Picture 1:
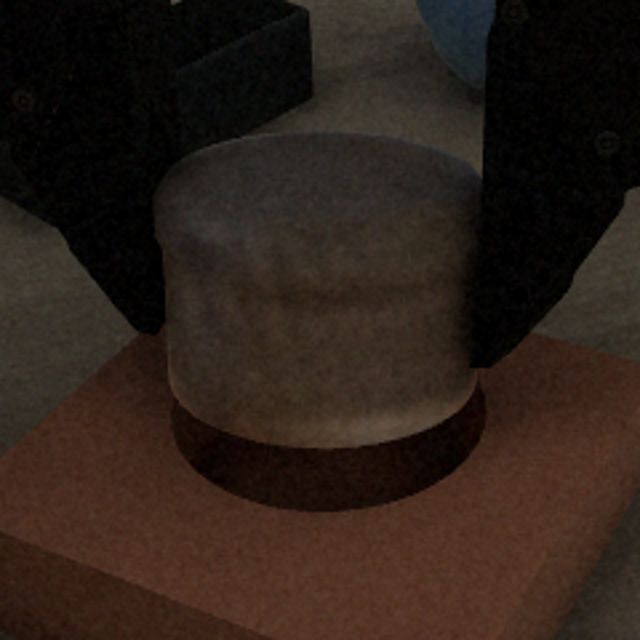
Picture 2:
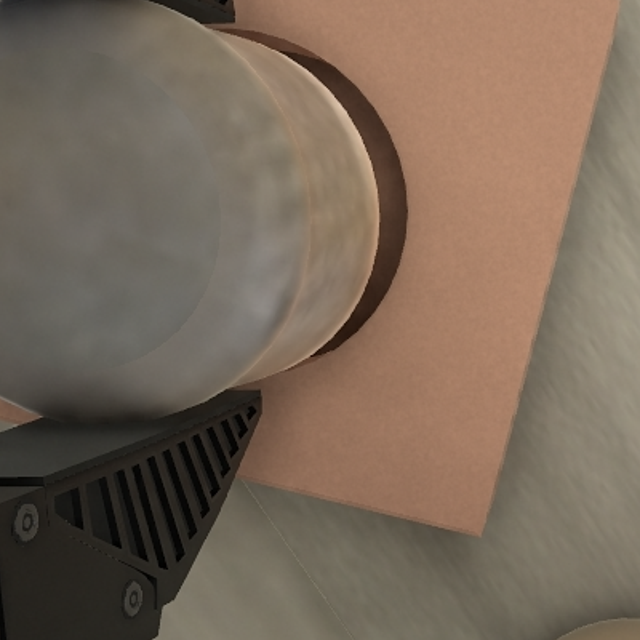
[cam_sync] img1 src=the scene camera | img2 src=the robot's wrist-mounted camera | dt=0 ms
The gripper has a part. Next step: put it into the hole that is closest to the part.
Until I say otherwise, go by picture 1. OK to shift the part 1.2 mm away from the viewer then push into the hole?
No. That move goes the wrong way. Tilt the part's tail end 9 degrees toward the viewer, pivoting on its leading end. Move the part 1.2 mm toward the viewer. Then push it straight in.
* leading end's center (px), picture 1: (323,374)
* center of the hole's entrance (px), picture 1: (328,406)
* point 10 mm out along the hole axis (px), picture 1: (327,368)
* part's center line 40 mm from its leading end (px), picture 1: (322,192)
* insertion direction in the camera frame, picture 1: [0.02, 0.77, 0.63]
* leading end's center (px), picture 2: (214,212)
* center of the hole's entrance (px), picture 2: (232,206)
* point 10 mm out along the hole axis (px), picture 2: (214,205)
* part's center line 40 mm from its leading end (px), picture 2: (83,212)
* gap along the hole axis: 7.5 mm
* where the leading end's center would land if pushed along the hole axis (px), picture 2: (228,212)
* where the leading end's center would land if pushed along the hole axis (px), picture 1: (324,403)
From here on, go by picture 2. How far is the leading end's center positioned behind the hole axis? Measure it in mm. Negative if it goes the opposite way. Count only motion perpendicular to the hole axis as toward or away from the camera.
0.9
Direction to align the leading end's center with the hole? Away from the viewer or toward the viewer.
toward
